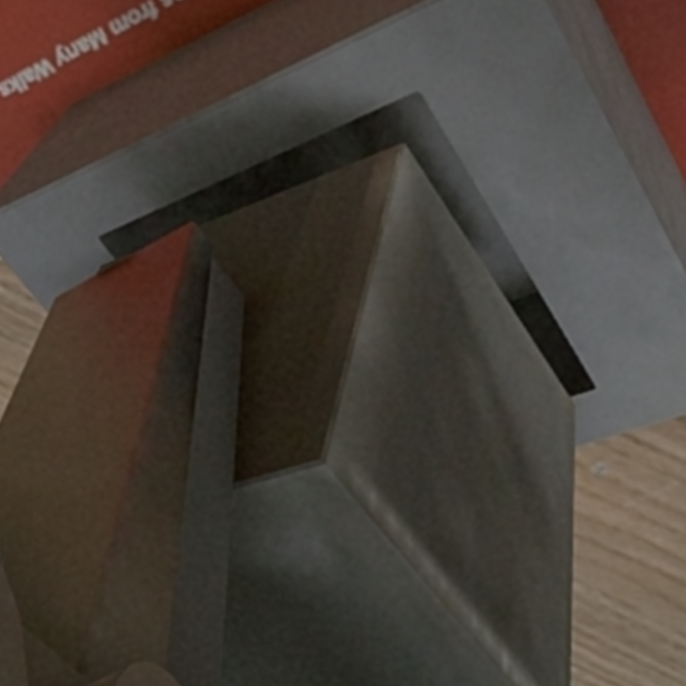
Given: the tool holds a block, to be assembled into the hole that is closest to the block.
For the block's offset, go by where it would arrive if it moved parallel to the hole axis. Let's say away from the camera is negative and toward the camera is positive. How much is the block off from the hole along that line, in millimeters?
+1.3 mm

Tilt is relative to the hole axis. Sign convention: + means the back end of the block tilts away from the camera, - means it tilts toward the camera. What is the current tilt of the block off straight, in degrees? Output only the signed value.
+5

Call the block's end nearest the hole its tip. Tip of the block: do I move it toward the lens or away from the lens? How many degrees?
Away from the lens, 5°
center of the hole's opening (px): (348, 313)
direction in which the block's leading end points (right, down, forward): [0.15, -0.59, 0.79]
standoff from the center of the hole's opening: 7.5 mm
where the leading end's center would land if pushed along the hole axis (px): (348, 306)
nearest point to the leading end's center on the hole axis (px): (340, 343)
